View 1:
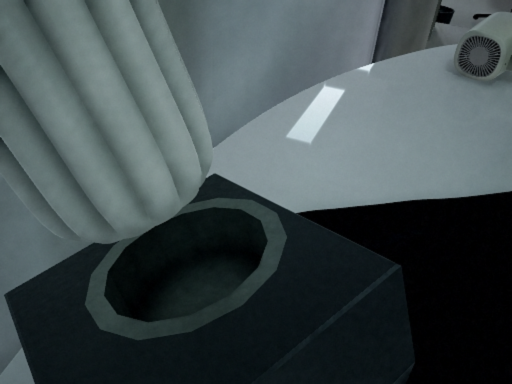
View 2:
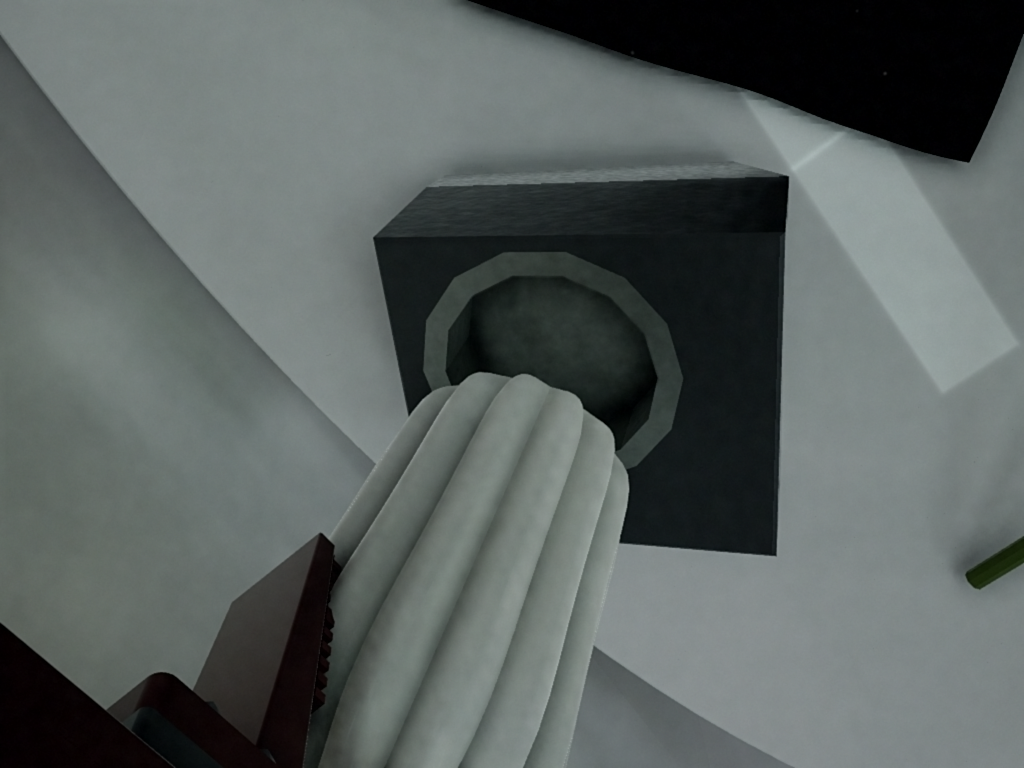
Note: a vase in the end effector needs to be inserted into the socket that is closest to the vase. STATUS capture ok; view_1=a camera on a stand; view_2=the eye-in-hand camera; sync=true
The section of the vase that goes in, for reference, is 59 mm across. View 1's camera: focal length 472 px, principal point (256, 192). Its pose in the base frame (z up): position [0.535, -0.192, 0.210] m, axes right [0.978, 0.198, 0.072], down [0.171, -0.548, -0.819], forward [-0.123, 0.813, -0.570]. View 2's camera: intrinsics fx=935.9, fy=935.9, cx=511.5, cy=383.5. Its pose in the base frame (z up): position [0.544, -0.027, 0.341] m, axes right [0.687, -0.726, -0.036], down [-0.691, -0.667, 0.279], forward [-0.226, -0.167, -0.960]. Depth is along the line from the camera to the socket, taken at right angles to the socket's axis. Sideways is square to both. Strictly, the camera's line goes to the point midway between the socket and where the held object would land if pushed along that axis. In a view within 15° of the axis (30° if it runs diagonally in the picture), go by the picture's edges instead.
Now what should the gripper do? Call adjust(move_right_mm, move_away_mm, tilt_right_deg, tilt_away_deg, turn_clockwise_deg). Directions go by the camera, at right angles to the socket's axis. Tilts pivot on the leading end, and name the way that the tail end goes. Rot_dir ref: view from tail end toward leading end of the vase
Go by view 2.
adjust(-2.5, -4.5, -1, -4, 0)
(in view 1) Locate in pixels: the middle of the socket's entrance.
(185, 256)
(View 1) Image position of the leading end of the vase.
(141, 197)
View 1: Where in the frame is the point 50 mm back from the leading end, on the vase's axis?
(55, 46)
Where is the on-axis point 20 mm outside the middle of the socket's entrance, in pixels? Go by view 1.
(164, 210)
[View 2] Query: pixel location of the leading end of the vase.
(523, 447)
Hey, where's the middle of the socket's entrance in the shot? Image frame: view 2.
(547, 374)
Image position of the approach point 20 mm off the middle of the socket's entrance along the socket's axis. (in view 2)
(529, 412)
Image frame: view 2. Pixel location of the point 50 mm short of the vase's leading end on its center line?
(459, 594)
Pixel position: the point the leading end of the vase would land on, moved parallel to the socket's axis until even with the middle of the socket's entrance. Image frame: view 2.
(550, 390)
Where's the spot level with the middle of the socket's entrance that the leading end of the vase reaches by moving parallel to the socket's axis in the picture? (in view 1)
(173, 264)
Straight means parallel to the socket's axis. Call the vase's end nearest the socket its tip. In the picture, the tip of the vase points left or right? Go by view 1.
right
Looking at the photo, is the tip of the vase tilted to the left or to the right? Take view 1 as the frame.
To the right.
